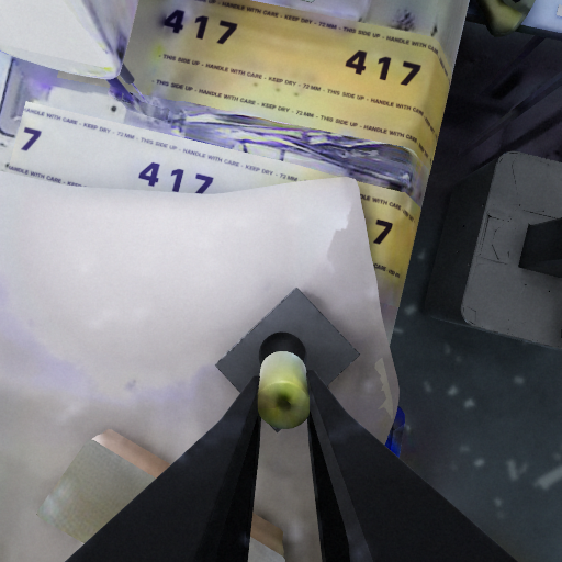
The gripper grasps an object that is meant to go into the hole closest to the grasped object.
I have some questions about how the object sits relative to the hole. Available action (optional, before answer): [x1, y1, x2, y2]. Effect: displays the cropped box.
[200, 280, 340, 420]
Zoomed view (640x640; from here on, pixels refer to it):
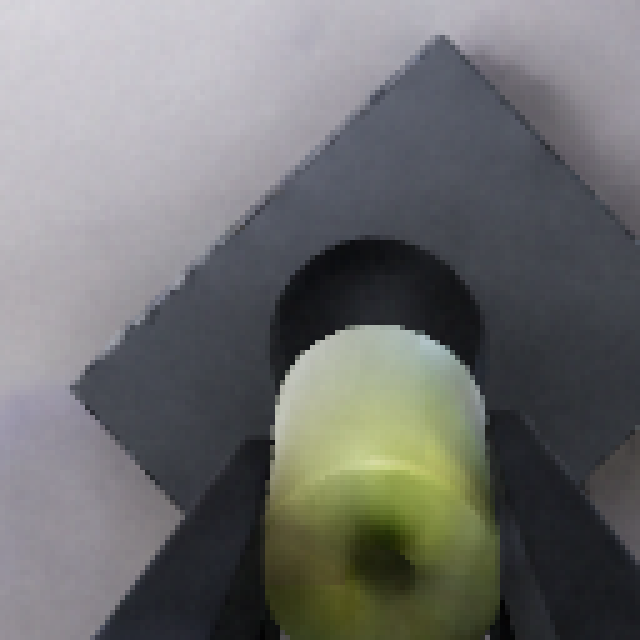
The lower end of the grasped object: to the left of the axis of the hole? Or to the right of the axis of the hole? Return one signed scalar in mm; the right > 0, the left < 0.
0.4
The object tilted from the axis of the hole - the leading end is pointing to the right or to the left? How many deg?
0°
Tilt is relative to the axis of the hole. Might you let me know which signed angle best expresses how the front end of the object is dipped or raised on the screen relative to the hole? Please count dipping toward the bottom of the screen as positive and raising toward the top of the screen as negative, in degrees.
-14°
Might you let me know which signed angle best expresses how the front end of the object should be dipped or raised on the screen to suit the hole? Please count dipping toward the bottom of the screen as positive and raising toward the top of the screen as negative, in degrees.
+14°
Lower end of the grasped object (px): (381, 421)
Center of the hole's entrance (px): (378, 350)
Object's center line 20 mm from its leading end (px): (380, 565)
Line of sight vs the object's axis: 32°
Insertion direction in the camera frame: [0.01, 0.02, 1.00]
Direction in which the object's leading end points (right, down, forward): [0.01, -0.23, 0.97]
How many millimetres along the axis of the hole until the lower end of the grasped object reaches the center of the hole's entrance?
Can't tell exactly from nearly end-on: probably 13 to 29 mm. A side view would help.
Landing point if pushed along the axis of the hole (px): (382, 348)
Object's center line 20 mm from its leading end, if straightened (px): (381, 504)
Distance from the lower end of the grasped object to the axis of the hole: 0.4 mm
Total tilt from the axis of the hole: 14°
